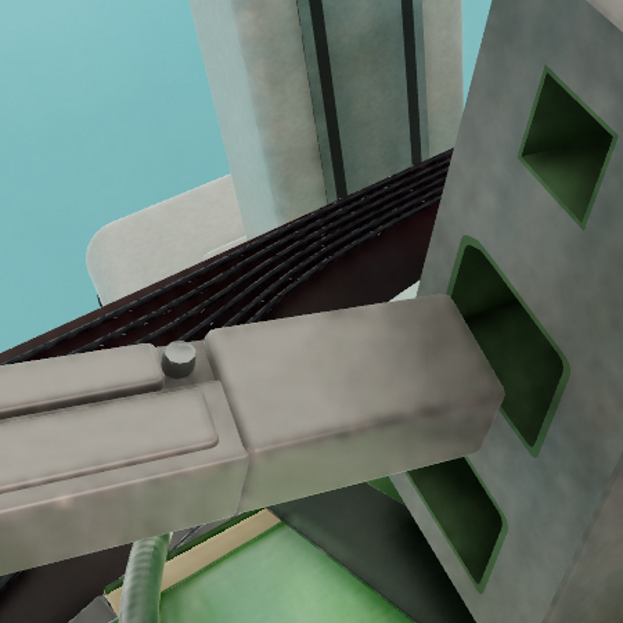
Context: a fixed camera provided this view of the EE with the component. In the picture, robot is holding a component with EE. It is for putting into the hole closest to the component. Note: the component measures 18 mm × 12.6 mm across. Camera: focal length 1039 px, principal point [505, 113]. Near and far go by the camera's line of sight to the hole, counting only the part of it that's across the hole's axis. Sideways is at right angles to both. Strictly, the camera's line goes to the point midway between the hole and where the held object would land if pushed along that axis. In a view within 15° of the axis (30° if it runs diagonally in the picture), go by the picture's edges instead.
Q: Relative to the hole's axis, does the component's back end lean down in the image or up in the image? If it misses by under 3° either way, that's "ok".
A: up
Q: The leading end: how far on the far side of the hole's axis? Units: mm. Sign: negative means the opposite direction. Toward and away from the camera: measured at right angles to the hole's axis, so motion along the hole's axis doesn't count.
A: -1.5
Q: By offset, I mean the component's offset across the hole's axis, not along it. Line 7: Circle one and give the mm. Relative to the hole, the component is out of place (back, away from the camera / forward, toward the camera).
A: Forward, toward the camera, 1.5 mm
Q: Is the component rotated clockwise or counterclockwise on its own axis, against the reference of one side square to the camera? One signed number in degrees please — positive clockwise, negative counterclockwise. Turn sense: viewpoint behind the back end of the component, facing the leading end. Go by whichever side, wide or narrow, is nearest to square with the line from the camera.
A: -36
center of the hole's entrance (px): [499, 341]
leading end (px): [466, 370]
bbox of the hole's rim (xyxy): [442, 235, 567, 450]
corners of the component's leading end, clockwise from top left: [450, 288], [511, 394], [483, 455], [427, 349]
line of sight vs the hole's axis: 59°
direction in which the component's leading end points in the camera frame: [0.84, -0.04, 0.54]
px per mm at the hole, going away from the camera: 3.8
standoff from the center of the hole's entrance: 7.1 mm
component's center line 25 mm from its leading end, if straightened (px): [289, 435]
